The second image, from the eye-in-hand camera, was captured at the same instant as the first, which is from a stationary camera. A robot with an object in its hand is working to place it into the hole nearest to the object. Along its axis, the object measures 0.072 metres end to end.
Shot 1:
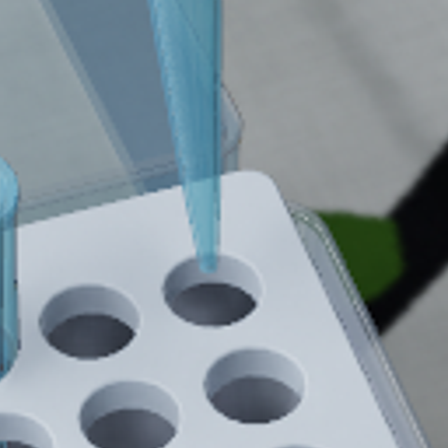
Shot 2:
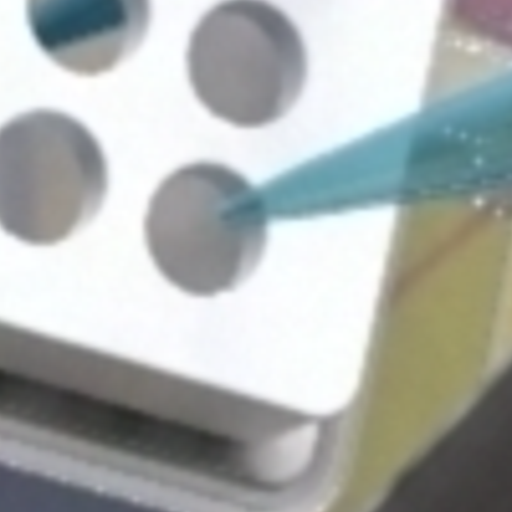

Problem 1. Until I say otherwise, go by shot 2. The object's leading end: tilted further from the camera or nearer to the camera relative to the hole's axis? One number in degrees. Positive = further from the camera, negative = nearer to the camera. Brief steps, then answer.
If it were straight, the object would be seen about 25° from end-on
It's seen about 32° from end-on
Its back end leans 32 - 25 = 7° further from the camera, so its leading end points nearer to the camera
Answer: -7
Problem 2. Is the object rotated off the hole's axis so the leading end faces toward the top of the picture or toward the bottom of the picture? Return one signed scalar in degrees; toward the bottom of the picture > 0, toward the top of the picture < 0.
-4
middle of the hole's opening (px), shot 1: (213, 288)
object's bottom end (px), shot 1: (208, 267)
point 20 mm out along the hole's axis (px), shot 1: (212, 120)
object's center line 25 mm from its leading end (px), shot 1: (187, 24)
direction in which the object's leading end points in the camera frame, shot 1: [0.10, 0.72, 0.69]
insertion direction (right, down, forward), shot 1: [0.04, 0.63, 0.78]
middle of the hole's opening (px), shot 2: (207, 230)
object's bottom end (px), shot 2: (226, 214)
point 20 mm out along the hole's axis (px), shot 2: (347, 168)
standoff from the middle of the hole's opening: 2.9 mm
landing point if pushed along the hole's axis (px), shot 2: (207, 223)
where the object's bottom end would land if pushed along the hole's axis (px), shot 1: (208, 290)
